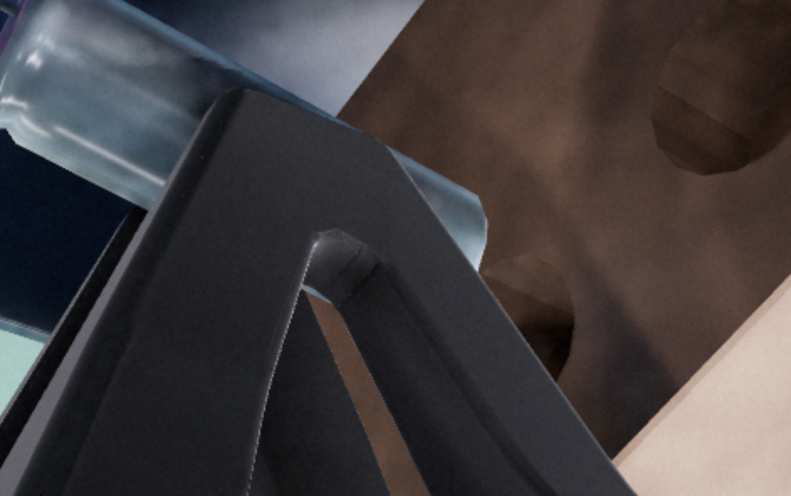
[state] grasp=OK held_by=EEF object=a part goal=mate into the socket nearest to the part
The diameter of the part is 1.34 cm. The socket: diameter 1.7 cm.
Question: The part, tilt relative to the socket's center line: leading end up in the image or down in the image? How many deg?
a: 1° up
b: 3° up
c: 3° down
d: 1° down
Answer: c
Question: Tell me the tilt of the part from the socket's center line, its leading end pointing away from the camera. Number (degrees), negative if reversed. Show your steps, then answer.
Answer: If it were straight, the part would be seen about 52° from end-on
It's seen about 66° from end-on
Its rear end leans 66 - 52 = 14° away from the camera, so its leading end points towards the camera
So: -14
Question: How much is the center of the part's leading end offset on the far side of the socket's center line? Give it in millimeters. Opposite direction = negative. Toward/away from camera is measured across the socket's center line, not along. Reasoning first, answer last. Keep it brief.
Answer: Leading end at (443, 269), socket at (503, 341)
Gap along the axis ≈ 16.6 mm
Pushed straight in, it lands at (578, 330)
Its miss has a component of 64.0 px towards the camera
Scale that way ≈ 7.66 px/mm
Offset = 64.0 / 7.66 = 8.4 mm
So: -8.4
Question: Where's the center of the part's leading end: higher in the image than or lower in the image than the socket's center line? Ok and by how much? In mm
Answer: higher, 3.6 mm
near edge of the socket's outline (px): (564, 369)
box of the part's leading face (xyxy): [397, 197, 492, 343]
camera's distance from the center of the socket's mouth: 13.6 cm
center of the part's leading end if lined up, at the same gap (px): (371, 283)
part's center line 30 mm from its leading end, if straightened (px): (144, 133)
